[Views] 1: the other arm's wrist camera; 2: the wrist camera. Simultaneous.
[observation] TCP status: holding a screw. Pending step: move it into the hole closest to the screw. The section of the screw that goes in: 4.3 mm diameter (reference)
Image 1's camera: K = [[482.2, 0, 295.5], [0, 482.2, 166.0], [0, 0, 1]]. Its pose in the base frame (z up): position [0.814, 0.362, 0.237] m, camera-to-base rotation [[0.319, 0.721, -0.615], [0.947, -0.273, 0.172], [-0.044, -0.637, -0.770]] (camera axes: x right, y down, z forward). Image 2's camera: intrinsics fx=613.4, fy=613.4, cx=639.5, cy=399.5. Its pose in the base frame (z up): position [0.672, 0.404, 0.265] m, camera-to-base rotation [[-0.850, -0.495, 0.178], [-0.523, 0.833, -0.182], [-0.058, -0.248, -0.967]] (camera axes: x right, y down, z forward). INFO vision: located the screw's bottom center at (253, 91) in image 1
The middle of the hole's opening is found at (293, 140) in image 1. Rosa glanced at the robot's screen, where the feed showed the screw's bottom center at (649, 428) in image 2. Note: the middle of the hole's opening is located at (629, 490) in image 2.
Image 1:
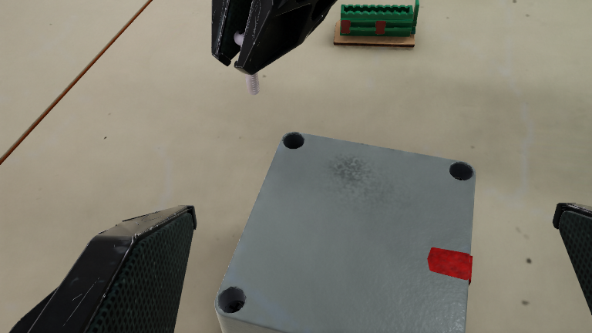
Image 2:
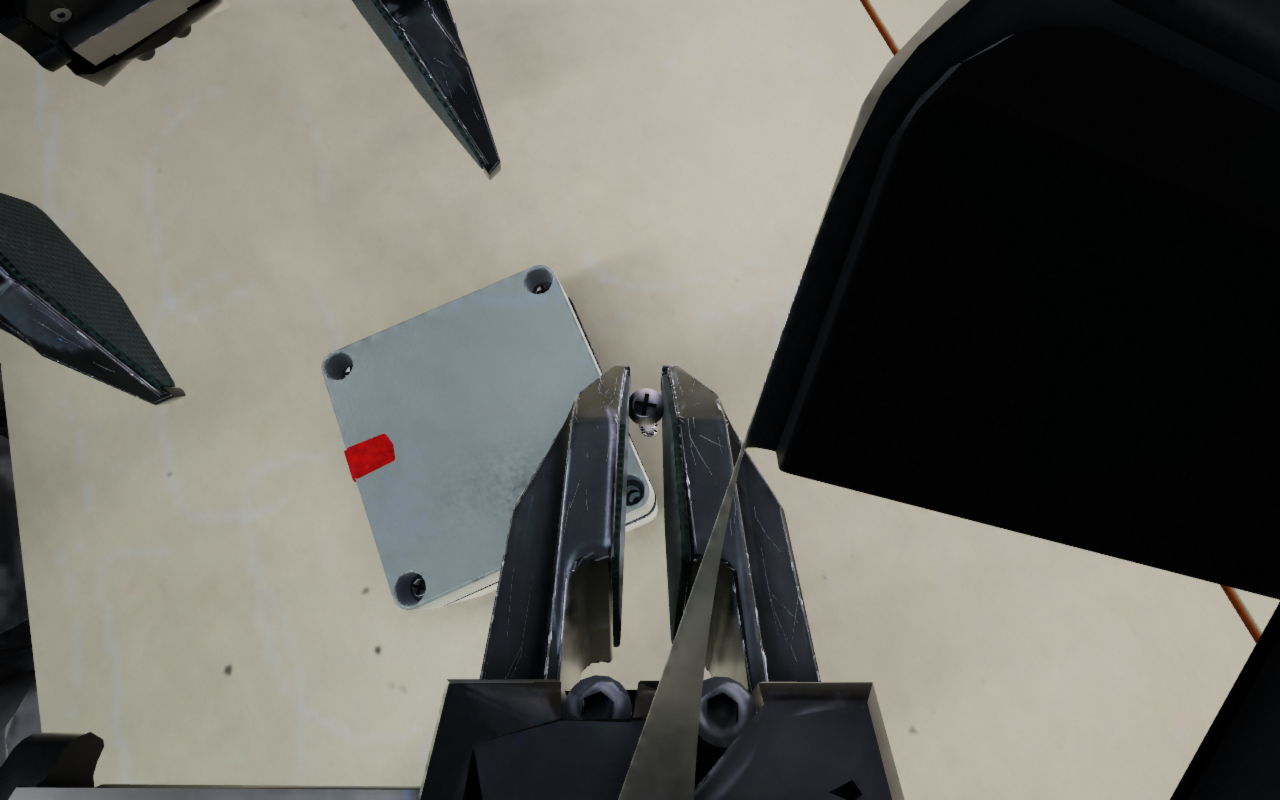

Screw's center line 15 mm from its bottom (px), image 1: (248, 55)
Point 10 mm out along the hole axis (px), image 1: (292, 122)
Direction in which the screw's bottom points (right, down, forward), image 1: [0.04, 0.65, 0.76]
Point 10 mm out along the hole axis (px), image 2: (626, 486)
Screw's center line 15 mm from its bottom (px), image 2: (647, 414)
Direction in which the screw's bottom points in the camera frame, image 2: [0.05, 0.24, 0.97]
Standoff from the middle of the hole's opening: 29.1 mm
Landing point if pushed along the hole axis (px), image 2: (654, 450)
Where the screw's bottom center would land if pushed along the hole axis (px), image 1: (262, 149)
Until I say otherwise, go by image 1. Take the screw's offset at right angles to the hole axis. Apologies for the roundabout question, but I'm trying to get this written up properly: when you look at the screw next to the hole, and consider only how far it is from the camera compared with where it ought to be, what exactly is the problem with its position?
It's too close to the camera
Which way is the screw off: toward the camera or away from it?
Toward the camera, 2.6 mm.
